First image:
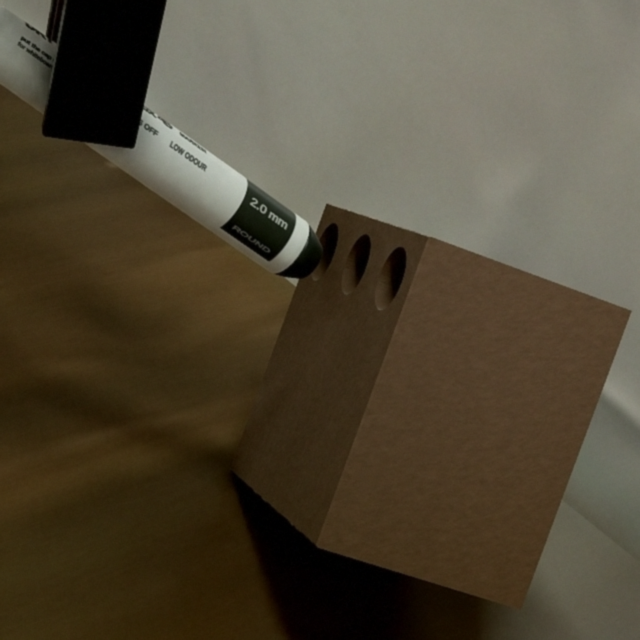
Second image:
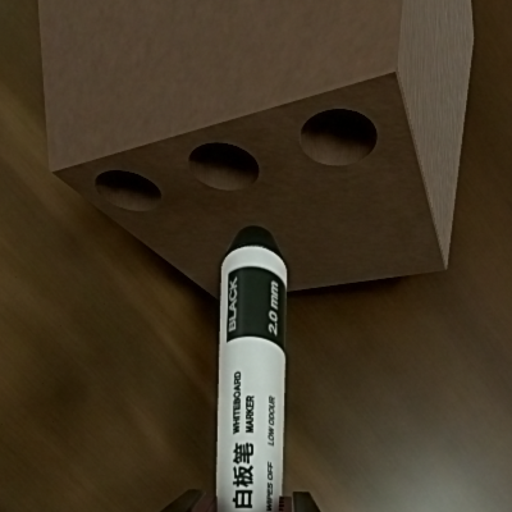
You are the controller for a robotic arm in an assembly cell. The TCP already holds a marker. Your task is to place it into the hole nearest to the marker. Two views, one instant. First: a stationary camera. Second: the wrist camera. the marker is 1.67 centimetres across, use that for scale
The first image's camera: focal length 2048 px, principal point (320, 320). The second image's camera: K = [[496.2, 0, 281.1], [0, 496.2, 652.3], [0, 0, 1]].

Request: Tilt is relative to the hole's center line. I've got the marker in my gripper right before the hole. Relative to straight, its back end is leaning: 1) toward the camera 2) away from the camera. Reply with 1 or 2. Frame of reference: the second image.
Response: 1
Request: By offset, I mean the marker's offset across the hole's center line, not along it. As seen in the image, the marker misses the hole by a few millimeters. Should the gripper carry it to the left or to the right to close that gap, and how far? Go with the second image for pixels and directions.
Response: To the left, 8 mm
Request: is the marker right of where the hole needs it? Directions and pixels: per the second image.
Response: yes
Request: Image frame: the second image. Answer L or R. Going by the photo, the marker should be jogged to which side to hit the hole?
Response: L
